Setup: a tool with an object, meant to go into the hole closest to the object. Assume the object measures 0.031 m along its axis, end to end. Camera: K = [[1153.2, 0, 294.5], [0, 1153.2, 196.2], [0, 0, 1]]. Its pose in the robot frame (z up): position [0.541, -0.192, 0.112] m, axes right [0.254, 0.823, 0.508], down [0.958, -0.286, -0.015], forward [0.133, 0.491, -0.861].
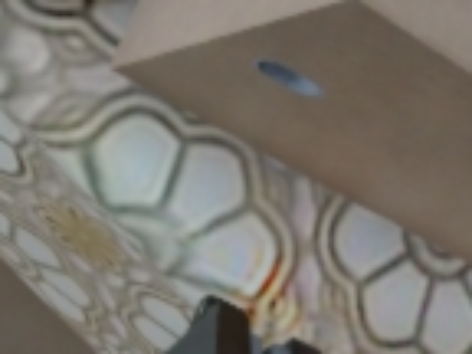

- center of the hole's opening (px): (288, 78)
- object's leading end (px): (227, 302)
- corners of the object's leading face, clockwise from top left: (203, 291), (208, 291), (251, 313), (245, 312)
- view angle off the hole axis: 72 deg
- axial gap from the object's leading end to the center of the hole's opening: 28 mm
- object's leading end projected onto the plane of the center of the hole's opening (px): (307, 99)

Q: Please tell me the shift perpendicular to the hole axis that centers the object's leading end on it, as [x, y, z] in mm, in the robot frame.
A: [-3.4, -3.9, 3.1]

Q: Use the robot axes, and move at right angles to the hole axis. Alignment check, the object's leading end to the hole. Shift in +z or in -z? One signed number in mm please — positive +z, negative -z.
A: 3

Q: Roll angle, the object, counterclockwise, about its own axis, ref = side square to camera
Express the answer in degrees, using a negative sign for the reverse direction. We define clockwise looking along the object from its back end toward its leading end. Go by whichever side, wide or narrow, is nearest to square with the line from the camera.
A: -27

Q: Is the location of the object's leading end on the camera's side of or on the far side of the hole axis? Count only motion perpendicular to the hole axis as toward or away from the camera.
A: far side

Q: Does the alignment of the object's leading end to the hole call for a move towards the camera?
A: yes

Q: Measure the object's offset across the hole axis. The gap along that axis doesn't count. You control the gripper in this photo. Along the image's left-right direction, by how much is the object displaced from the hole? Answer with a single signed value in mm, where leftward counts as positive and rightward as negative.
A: -3 mm

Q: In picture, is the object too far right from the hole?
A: Yes

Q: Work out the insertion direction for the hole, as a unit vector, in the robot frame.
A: [-0.75, 0.66, 0.00]
